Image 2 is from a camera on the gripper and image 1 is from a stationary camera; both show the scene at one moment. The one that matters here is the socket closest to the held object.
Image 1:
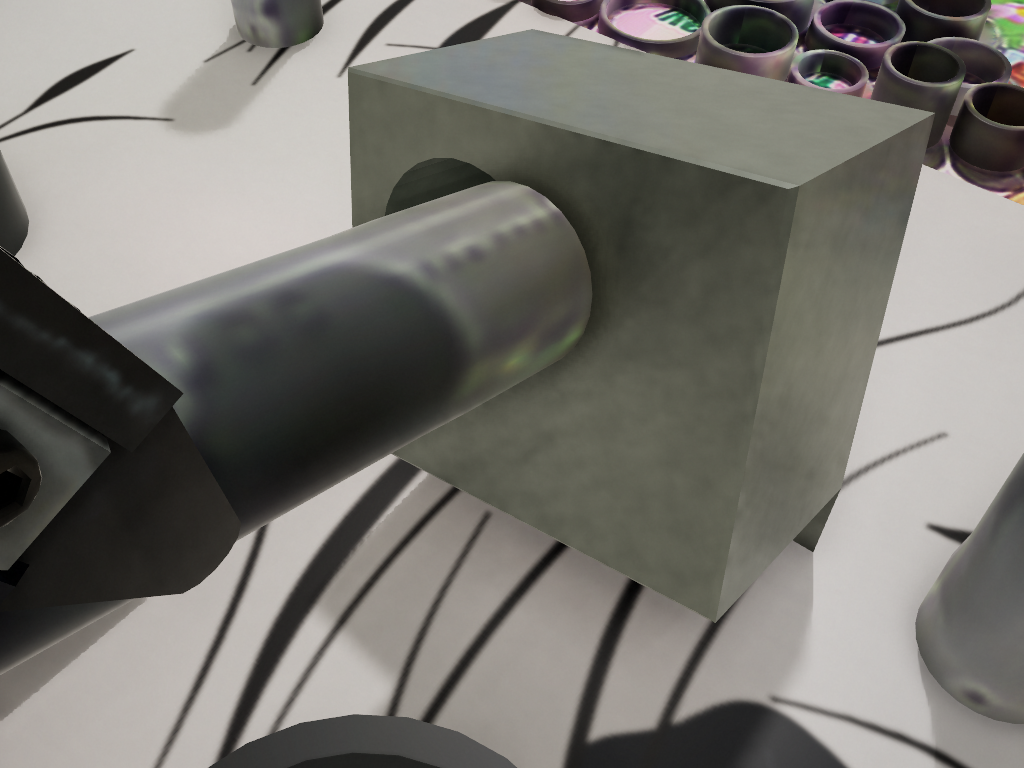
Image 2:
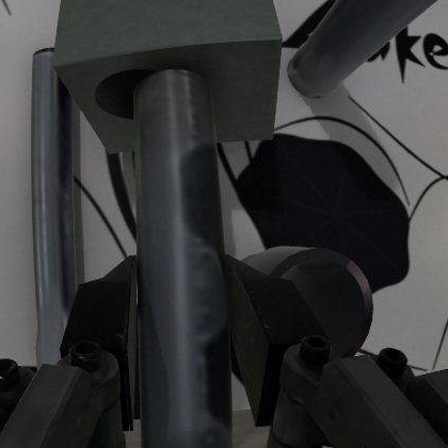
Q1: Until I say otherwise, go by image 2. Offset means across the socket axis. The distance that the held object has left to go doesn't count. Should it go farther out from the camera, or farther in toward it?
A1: Farther out from the camera, 4.8 mm.
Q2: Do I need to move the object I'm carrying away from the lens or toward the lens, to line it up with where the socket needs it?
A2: I need to move it away from the lens.
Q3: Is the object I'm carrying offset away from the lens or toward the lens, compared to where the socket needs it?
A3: It's offset toward the lens.
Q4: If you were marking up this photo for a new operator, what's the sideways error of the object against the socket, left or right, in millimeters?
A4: Right, 11.6 mm
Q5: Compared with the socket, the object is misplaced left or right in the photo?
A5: Right
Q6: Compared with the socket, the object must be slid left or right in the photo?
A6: Left
